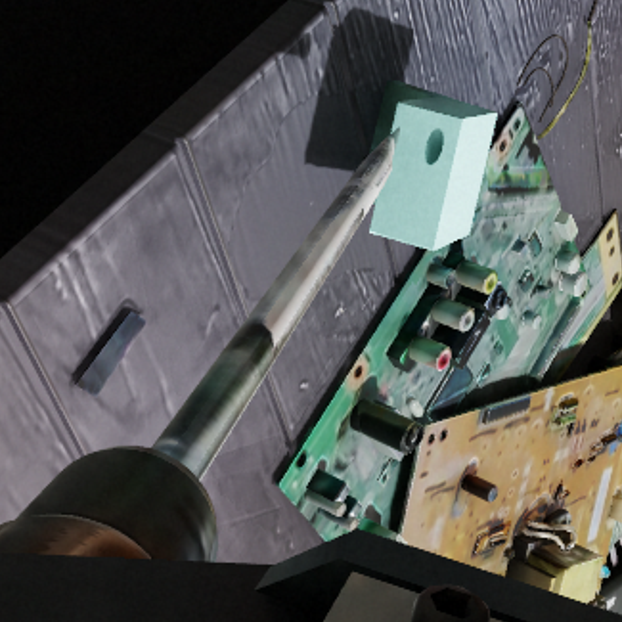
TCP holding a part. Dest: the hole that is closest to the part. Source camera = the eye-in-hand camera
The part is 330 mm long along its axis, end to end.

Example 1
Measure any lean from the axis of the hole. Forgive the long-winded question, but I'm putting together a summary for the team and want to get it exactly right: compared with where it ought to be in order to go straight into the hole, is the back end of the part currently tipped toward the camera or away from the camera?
Toward

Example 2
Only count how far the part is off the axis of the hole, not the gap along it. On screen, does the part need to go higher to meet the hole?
No

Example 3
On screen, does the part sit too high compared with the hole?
Yes

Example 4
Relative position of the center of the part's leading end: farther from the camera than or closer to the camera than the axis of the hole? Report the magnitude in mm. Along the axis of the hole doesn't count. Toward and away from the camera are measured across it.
5.8 mm farther

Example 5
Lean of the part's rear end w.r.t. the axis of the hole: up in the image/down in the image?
down

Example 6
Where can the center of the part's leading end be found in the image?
[397, 137]

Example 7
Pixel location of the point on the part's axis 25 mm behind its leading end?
[383, 158]

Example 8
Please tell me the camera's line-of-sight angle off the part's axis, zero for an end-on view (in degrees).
13

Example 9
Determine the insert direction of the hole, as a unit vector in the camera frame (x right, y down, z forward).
[0.31, -0.10, 0.94]

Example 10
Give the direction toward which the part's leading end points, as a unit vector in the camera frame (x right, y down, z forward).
[0.13, -0.23, 0.97]

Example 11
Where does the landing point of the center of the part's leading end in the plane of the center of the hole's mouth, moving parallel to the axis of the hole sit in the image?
[410, 135]

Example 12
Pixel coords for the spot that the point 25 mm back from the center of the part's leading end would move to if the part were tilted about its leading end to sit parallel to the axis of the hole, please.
[363, 144]
